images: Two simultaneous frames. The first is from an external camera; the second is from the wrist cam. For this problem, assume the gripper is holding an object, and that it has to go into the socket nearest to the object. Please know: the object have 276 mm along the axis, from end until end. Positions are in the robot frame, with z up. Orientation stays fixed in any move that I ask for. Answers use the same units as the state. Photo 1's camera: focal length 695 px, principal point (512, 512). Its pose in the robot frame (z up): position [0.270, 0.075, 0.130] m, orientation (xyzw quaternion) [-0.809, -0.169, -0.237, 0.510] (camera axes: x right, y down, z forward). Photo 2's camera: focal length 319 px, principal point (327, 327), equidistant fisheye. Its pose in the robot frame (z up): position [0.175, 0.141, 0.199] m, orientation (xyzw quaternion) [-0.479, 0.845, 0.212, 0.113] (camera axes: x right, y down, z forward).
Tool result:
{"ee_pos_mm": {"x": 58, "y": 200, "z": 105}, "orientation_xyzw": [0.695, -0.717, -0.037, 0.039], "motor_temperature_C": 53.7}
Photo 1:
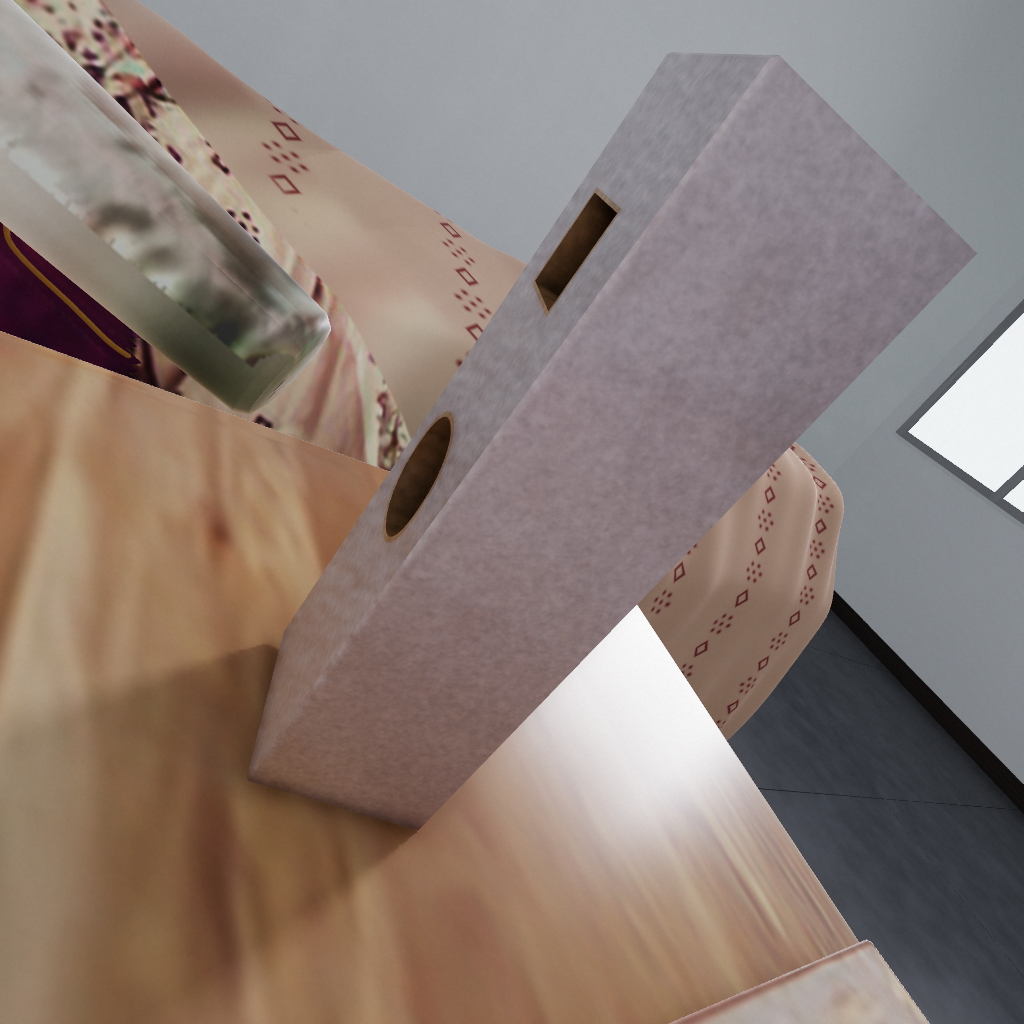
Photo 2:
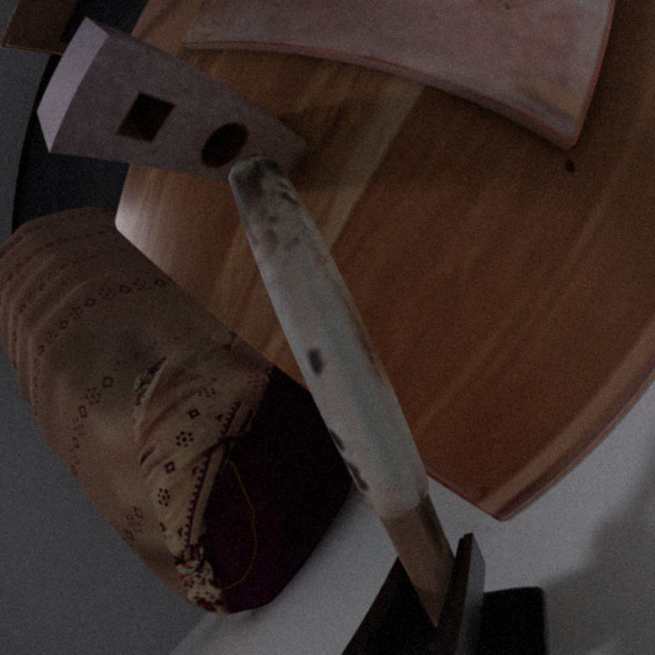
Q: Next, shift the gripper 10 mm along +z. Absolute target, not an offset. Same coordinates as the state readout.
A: {"x": 58, "y": 200, "z": 115}
